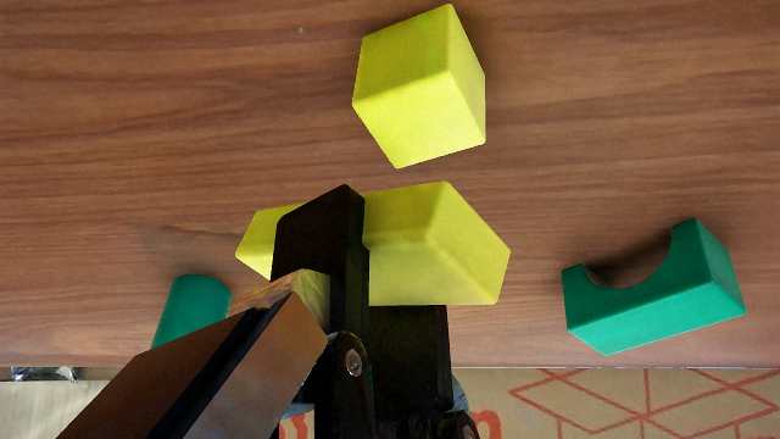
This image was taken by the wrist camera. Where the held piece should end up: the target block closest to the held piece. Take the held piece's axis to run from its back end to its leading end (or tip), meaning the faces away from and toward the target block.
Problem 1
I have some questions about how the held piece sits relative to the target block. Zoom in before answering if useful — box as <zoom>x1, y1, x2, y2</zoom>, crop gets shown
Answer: <zoom>190, 0, 620, 430</zoom>
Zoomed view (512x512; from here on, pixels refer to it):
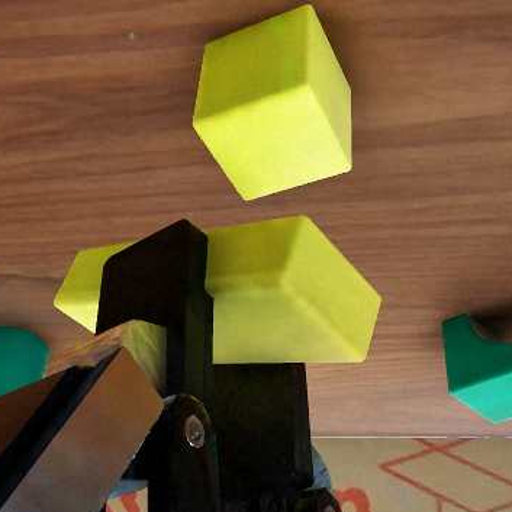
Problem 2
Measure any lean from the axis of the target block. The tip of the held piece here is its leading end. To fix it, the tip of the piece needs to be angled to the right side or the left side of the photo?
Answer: It needs to be angled to the left side.
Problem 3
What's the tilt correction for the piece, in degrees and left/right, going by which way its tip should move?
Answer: 11° left
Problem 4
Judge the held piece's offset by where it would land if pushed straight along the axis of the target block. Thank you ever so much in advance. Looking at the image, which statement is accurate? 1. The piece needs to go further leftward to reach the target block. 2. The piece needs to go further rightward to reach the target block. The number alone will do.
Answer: 2
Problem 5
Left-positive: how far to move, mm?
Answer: -9 mm
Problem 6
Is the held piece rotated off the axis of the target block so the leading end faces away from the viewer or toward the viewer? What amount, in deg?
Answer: 9° toward
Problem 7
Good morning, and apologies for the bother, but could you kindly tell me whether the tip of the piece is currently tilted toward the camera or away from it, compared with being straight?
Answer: Toward
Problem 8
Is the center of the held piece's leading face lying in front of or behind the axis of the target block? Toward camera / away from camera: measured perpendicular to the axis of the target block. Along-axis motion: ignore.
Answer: Behind
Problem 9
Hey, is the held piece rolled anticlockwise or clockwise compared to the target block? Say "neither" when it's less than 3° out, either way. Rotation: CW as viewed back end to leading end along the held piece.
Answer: Anticlockwise
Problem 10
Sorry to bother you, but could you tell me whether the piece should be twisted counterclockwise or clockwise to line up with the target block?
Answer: Clockwise
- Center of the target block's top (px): (273, 149)
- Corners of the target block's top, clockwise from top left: (187, 124), (309, 84), (355, 173), (243, 204)
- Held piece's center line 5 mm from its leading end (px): (214, 291)
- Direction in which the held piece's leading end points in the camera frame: [0.28, -0.84, 0.46]
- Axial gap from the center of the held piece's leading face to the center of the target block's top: 36 mm
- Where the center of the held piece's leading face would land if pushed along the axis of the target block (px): (235, 148)
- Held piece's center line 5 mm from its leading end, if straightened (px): (219, 290)
